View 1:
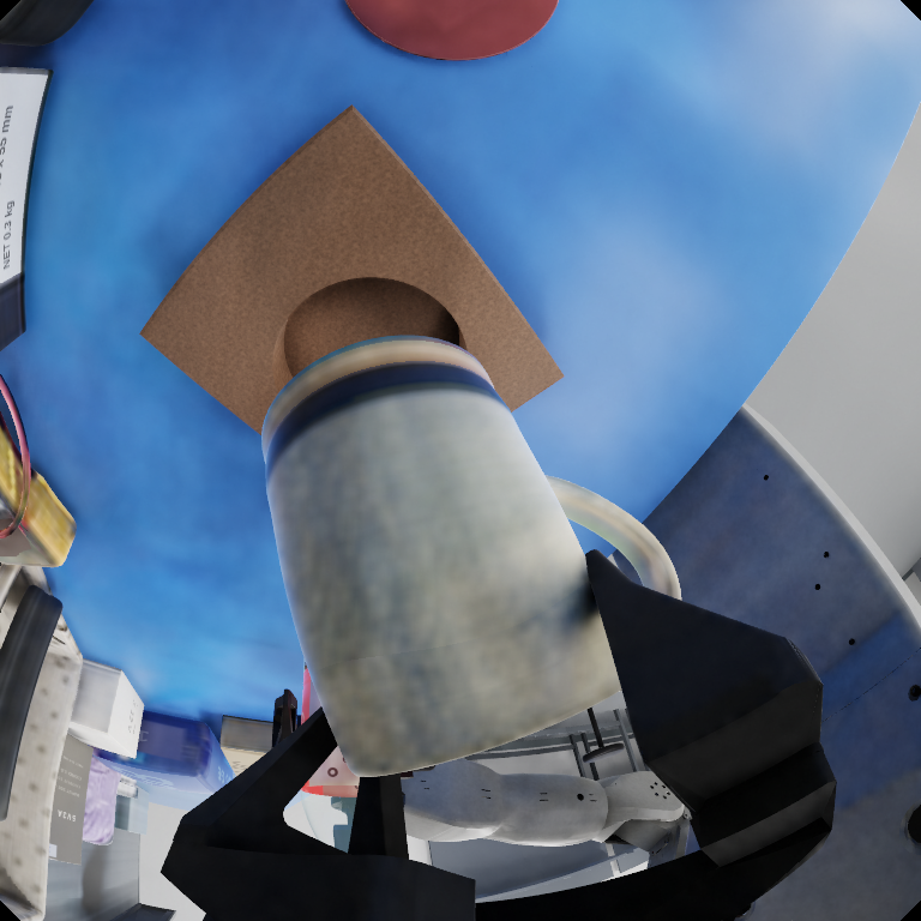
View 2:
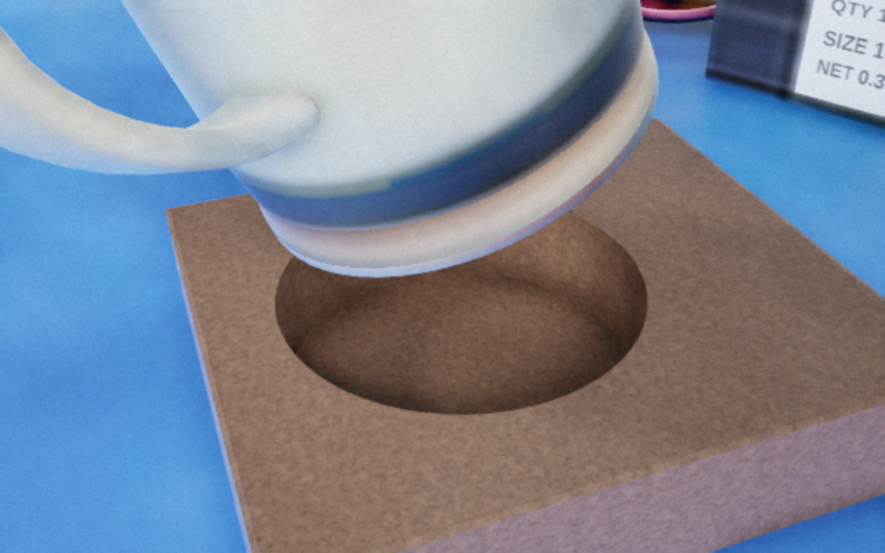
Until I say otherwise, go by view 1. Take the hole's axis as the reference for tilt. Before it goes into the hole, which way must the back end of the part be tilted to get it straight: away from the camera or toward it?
The back end must be tilted 16° toward the camera.
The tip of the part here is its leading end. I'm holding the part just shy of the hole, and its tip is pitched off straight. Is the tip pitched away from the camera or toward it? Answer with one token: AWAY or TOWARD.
TOWARD
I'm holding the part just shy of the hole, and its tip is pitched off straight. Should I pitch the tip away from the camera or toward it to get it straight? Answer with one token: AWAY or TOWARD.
AWAY
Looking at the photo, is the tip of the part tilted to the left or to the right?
To the left.
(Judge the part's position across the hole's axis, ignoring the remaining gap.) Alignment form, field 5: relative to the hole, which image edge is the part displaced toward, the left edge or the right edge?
Right edge
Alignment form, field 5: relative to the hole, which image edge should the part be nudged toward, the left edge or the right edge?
Left edge
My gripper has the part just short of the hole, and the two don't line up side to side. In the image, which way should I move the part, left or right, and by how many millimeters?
Left, 4.1 mm
